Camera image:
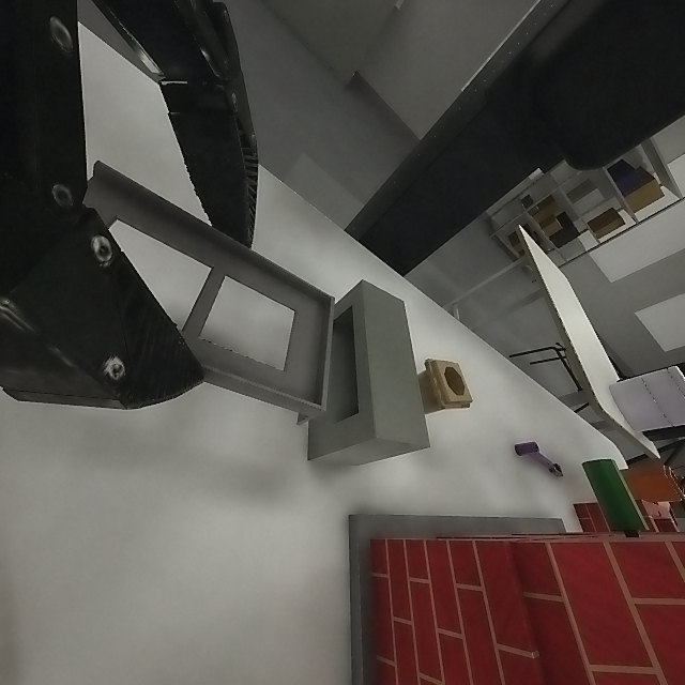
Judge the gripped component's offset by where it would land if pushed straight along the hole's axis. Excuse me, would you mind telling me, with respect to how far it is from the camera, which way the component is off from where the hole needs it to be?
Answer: Too near the camera

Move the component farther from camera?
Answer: Yes

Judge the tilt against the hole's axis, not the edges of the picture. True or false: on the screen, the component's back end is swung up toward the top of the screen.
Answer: True

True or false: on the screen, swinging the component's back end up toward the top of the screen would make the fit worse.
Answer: True

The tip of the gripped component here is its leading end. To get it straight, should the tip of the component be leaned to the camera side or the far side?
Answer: Lean it 3° to the far side.

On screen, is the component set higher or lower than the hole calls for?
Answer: lower
